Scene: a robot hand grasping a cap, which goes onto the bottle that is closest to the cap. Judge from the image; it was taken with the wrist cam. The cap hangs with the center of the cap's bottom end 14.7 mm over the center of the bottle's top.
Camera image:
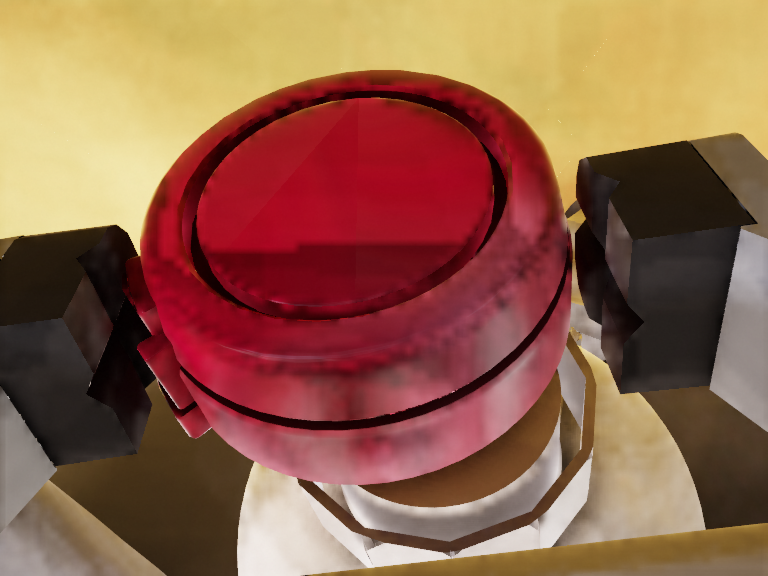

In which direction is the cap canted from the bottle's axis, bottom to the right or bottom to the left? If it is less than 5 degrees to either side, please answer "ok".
ok
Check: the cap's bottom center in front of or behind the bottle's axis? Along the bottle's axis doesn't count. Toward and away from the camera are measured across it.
behind
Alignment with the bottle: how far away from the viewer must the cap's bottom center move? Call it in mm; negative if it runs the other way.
-3.4
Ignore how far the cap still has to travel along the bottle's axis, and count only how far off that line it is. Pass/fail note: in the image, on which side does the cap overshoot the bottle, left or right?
Left
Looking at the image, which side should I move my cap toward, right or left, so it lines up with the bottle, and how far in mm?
Right, 6.0 mm
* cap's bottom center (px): [362, 309]
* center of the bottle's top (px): [434, 389]
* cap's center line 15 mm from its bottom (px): [336, 215]
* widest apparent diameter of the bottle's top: 247 px
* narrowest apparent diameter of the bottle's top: 210 px
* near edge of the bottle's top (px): [467, 504]
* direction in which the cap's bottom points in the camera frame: [0.15, 0.64, 0.76]
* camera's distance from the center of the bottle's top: 9.2 cm
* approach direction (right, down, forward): [0.16, 0.64, 0.75]
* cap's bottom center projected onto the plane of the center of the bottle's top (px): [383, 379]
